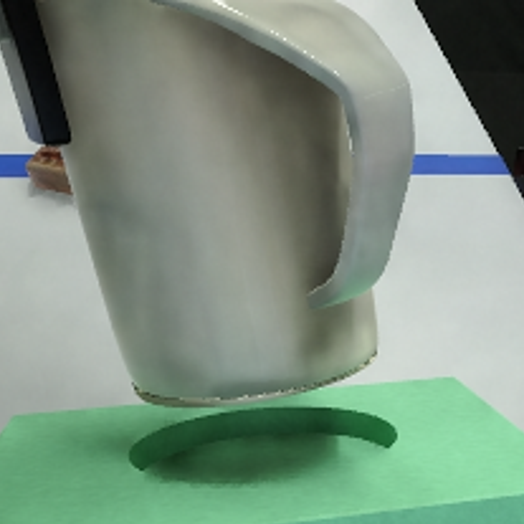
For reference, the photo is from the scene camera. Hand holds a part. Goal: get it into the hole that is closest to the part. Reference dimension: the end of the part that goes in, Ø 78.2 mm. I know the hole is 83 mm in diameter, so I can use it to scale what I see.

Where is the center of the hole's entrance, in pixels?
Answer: (266, 439)

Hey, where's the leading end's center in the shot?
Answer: (259, 368)

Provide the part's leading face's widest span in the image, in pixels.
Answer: 244 px

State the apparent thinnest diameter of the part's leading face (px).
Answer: 60 px

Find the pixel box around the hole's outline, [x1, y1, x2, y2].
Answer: [128, 406, 397, 483]

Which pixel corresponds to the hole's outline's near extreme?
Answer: (270, 481)

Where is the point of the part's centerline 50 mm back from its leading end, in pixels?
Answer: (224, 203)

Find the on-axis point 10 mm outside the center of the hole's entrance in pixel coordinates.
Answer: (263, 409)

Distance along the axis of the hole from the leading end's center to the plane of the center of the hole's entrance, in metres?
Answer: 0.021 m

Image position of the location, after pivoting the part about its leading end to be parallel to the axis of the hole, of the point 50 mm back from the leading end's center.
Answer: (241, 202)

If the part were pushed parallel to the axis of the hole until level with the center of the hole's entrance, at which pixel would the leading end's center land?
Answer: (265, 433)

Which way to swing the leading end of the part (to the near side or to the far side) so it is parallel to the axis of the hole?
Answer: near side

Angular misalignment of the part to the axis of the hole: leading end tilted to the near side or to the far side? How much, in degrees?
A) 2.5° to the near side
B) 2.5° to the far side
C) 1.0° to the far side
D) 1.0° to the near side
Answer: B

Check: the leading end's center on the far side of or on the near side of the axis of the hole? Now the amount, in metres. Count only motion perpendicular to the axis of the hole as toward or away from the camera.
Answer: Can't tell exactly from this view: probably between 0.003 m to the far side and 0.016 m to the far side. I'd look again from closer, or from another side.

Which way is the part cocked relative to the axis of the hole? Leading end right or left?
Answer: right

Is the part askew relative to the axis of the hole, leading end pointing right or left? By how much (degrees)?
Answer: right, 5.5°
